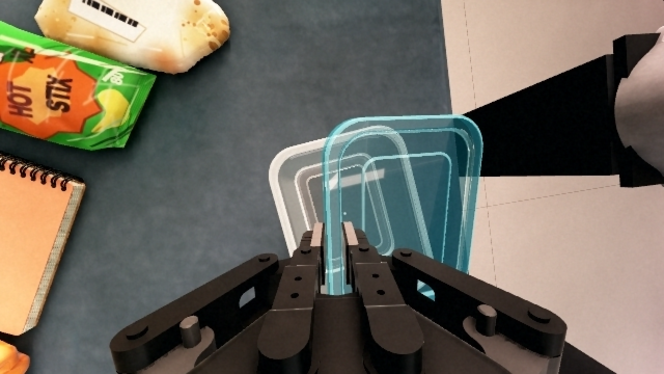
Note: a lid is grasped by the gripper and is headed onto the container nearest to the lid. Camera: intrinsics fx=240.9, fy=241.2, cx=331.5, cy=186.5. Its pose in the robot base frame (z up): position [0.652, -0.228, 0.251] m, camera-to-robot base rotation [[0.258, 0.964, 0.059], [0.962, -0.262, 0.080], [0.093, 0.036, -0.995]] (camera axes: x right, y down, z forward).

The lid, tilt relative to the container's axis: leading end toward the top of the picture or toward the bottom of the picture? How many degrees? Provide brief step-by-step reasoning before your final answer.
Leading end at (402, 219)
10 mm back along its center line: (409, 224)
If it were straight, that would be at (407, 222)
The difference has a component of 2.8 px toward the bottom of the picture
At about 1.42 px/mm, that's 2.8 / 1.42 = 2.0 mm
Its rear end leans asin(2.0 / 10) = 12° that way, so its leading end points toward the top of the picture
Answer: 12° up
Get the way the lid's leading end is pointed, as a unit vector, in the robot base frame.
[-0.23, -0.13, -0.96]
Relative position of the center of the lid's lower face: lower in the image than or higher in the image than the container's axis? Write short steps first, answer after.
Leading end at (402, 219), container at (354, 222)
Gap along the axis ≈ 22.9 mm
Pushed straight on, it lands at (391, 214)
Its miss has a component of 6.6 px toward the top of the picture
Scale that way ≈ 1.2 px/mm
Offset = 6.6 / 1.2 = 5.5 mm
Answer: higher
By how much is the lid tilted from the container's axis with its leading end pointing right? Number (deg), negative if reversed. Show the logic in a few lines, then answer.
Leading end at (402, 219)
10 mm back along its center line: (409, 224)
If it were straight, that would be at (407, 222)
The difference has a component of 2.6 px right
At about 1.38 px/mm, that's 2.6 / 1.38 = 1.9 mm
Its rear end leans asin(1.9 / 10) = 11° that way, so its leading end points left
Answer: -11
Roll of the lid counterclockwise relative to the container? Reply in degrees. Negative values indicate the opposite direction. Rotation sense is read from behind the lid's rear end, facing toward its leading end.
-11
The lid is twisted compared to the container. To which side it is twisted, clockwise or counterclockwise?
Clockwise
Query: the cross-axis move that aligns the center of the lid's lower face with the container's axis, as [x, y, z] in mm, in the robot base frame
[-2.8, -31.5, 0.0]
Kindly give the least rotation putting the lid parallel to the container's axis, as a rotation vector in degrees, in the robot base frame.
[7, -14, 0]
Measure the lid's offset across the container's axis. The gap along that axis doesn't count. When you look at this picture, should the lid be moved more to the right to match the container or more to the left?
left
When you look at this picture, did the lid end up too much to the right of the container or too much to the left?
right
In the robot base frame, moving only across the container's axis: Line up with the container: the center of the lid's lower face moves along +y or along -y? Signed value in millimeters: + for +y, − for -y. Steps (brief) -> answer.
Move right ≈ -31.1 mm, along [0.26, 0.97, 0.00]
Move toward the bottom of the picture ≈ 5.5 mm, along [0.97, -0.26, 0.00]
y: -31.1 × 0.97 + 5.5 × -0.26 = -31.6 mm
Answer: -31.6
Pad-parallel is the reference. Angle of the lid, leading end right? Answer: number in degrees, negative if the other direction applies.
-15
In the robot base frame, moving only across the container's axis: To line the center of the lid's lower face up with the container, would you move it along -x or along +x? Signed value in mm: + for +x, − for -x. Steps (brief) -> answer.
Move right ≈ -31.1 mm, along [0.26, 0.97, 0.00]
Move toward the bottom of the picture ≈ 5.5 mm, along [0.97, -0.26, 0.00]
x: -31.1 × 0.26 + 5.5 × 0.97 = -2.8 mm
Answer: -2.8
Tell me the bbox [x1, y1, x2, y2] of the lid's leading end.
[319, 114, 477, 321]
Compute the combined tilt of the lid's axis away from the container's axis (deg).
16
